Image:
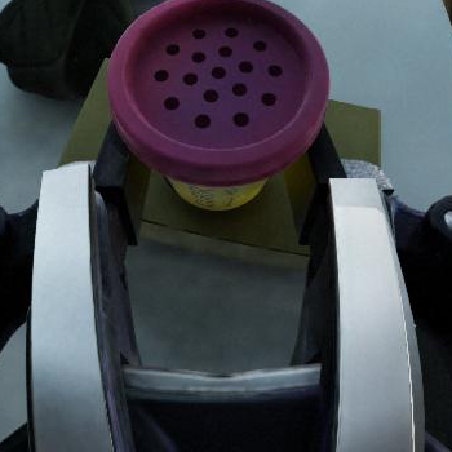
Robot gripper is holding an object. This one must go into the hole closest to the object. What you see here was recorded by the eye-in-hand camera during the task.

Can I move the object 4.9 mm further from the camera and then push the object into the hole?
Yes. It's already straight, so go ahead.
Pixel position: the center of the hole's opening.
(217, 148)
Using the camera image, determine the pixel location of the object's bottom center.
(217, 160)
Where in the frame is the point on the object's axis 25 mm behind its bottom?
(218, 126)
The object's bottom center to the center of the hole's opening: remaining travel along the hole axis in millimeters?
0.5 mm
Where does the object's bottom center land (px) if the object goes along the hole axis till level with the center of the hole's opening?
(217, 161)
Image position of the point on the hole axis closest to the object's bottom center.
(217, 147)
